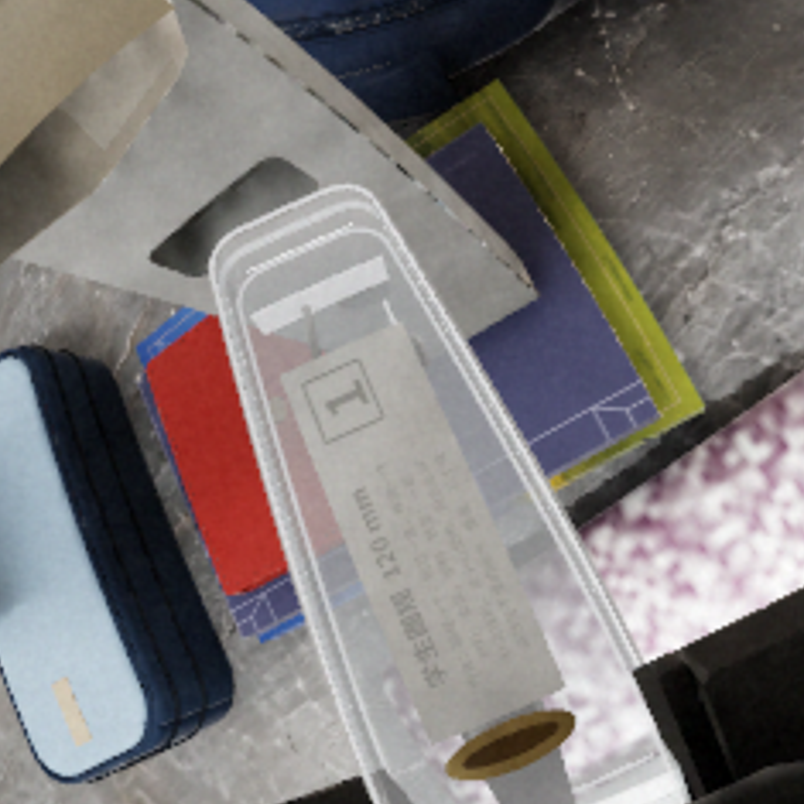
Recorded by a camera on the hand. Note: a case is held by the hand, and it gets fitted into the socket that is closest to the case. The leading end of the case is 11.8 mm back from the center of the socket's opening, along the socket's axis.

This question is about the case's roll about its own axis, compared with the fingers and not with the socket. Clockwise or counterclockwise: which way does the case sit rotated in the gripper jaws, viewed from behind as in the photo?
Clockwise
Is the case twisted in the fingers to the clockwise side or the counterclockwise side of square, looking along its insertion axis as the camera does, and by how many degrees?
the clockwise side, 10 degrees
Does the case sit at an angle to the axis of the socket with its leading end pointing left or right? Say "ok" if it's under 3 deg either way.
ok
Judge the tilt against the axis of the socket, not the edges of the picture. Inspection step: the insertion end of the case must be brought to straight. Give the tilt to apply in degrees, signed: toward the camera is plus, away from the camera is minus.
3°
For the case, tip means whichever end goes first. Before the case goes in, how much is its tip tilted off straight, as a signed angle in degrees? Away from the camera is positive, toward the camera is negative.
+3°
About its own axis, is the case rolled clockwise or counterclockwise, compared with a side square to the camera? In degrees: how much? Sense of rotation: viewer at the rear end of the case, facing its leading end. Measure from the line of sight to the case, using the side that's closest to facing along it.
counterclockwise, 2 deg
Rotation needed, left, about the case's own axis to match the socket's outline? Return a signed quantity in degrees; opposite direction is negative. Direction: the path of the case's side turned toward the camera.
21
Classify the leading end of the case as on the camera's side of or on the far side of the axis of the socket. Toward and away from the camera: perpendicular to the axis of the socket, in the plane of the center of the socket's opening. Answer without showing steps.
camera's side
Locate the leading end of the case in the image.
x=290, y=225
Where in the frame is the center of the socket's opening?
x=233, y=221
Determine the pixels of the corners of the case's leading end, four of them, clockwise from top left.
x=207, y=235, x=350, y=170, x=366, y=218, x=236, y=277
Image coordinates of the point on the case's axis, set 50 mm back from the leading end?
x=398, y=480
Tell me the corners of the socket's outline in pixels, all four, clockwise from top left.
x=141, y=260, x=272, y=151, x=325, y=186, x=201, y=280
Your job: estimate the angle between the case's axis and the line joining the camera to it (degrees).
54 deg
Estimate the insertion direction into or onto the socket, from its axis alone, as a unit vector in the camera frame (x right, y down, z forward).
[-0.41, -0.90, 0.14]
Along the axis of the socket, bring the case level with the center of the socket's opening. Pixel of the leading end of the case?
x=269, y=177
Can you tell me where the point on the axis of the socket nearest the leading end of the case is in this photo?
x=252, y=268
